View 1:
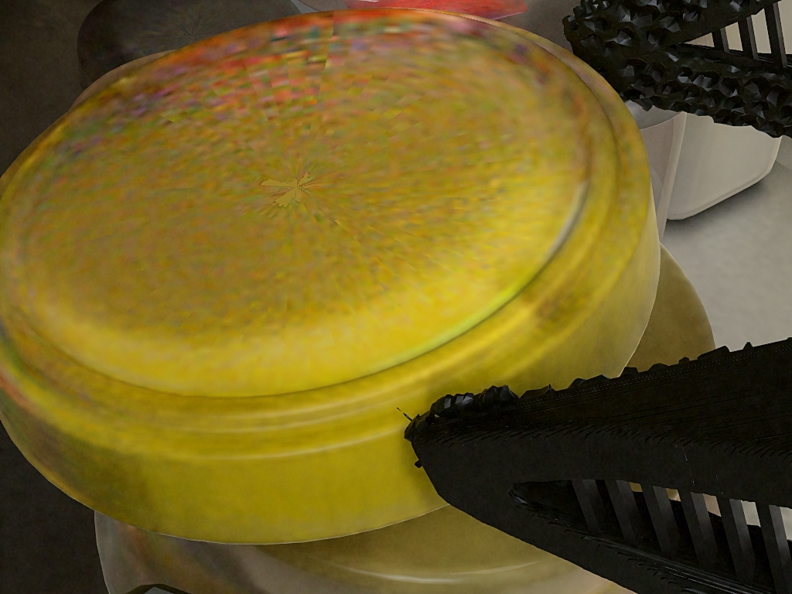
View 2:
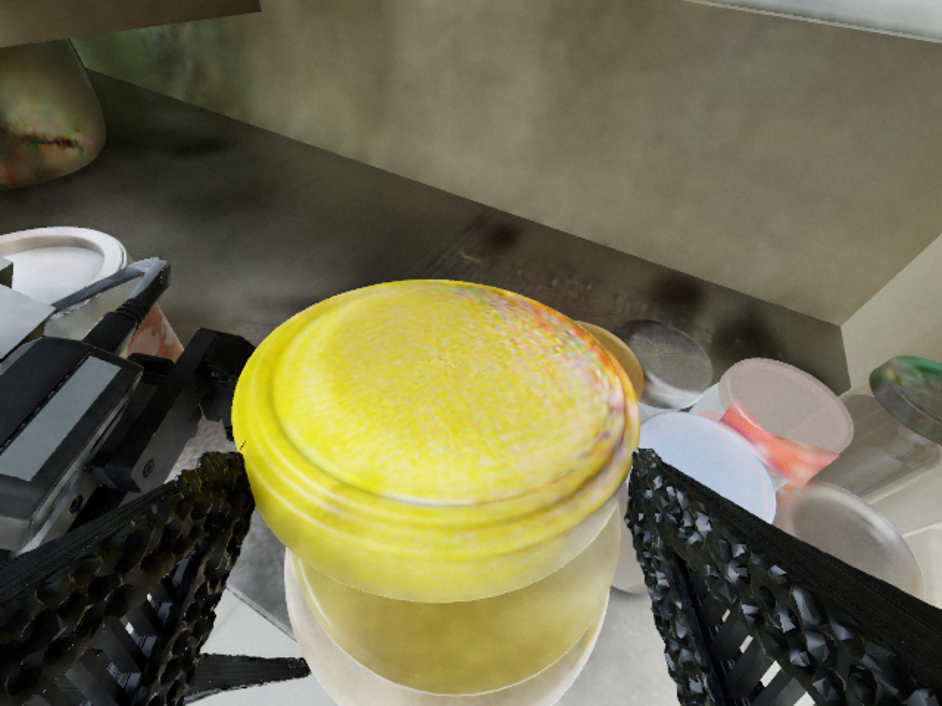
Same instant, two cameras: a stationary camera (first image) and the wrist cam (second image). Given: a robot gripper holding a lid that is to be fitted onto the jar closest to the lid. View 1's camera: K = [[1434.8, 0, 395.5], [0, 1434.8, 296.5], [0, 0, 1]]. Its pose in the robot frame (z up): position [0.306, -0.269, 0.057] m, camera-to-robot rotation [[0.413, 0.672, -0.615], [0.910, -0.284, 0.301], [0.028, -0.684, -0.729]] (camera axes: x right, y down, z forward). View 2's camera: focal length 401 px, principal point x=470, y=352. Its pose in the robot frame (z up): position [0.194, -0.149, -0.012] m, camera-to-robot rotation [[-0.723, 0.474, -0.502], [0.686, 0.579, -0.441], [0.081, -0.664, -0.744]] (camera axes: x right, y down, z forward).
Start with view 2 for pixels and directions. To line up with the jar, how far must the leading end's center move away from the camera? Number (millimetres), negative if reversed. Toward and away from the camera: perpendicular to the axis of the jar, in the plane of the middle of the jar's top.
-16.8
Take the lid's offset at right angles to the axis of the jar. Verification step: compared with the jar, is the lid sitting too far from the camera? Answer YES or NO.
YES
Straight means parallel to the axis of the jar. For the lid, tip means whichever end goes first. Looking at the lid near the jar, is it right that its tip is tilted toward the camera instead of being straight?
Yes
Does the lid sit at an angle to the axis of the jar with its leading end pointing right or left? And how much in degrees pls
0 degrees
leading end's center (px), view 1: x=319, y=275
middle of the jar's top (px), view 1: x=418, y=331
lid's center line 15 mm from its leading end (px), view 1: x=302, y=209
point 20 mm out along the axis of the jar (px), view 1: x=423, y=254
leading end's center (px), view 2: x=443, y=409
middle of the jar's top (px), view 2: x=457, y=477
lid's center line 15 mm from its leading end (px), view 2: x=445, y=375
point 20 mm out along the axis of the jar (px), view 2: x=460, y=448
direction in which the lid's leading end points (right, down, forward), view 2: [-0.09, 0.80, 0.59]
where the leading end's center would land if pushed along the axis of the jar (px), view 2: x=441, y=431
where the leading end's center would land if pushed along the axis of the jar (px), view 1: x=320, y=329
